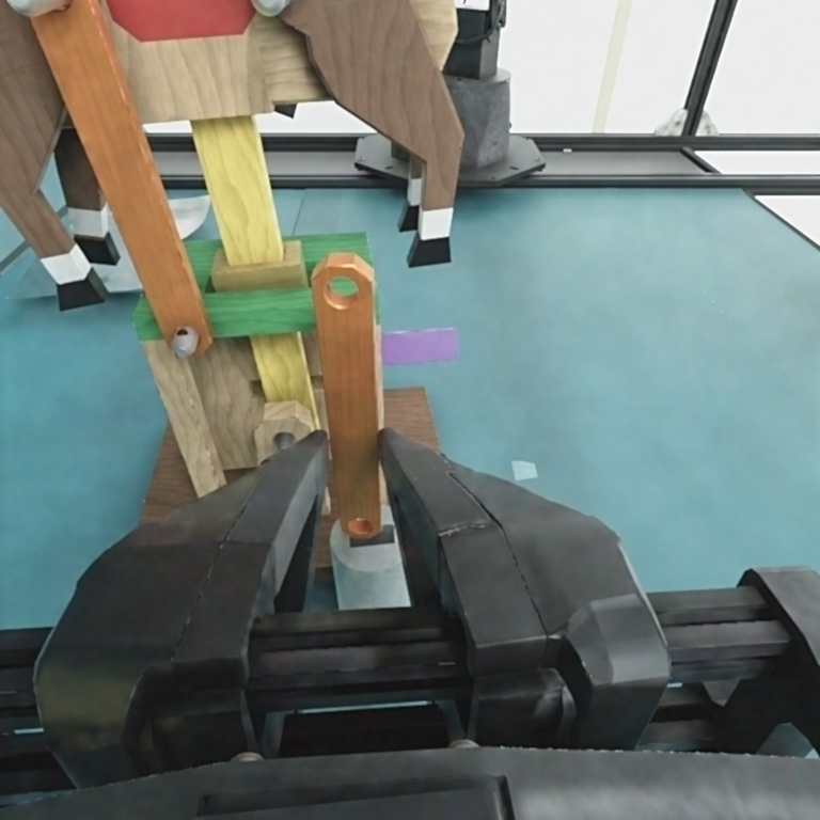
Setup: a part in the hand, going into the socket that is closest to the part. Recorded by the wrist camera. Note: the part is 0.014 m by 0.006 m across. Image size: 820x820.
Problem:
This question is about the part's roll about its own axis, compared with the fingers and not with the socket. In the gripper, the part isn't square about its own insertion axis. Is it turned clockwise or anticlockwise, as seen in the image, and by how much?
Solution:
clockwise, 5°

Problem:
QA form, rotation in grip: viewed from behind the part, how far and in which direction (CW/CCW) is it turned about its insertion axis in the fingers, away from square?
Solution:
5° CW

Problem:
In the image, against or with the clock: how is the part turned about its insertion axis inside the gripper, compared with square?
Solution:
with the clock

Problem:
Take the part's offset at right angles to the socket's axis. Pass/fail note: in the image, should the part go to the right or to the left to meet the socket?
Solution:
To the right

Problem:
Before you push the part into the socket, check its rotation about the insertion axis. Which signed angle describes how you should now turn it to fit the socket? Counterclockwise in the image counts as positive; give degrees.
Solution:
+8°

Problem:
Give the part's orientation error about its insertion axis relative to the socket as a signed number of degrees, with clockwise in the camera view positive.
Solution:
8°

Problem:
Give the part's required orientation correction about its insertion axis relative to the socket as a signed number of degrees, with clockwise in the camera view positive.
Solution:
-8°
